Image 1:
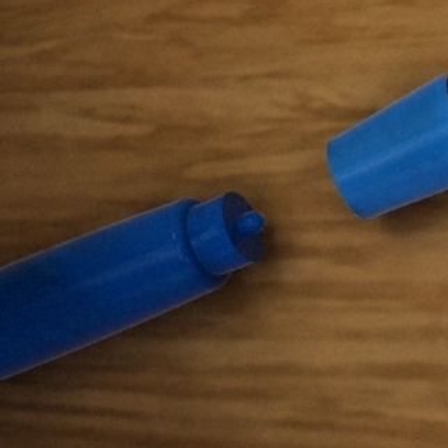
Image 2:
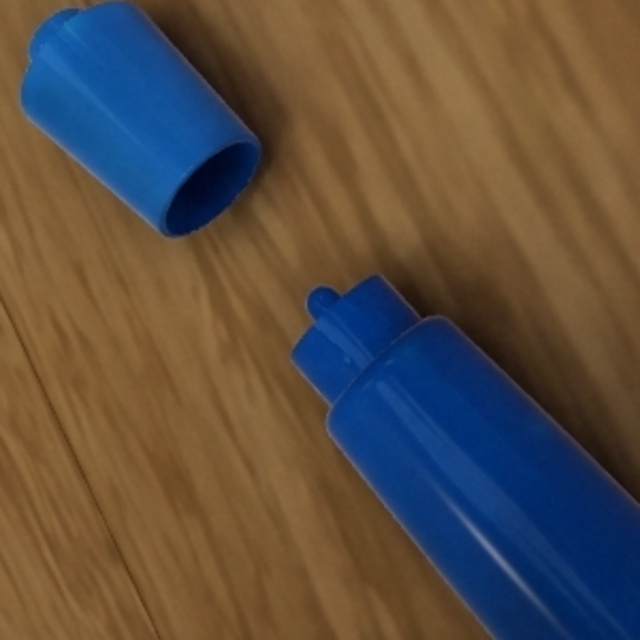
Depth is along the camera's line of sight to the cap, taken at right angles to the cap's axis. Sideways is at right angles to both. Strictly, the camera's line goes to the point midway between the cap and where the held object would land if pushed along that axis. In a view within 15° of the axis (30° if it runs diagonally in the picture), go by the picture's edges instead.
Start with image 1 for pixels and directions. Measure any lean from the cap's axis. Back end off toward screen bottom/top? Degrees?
Toward screen top, 3°
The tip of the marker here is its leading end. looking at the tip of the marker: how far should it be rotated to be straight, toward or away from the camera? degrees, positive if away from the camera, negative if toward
+2°
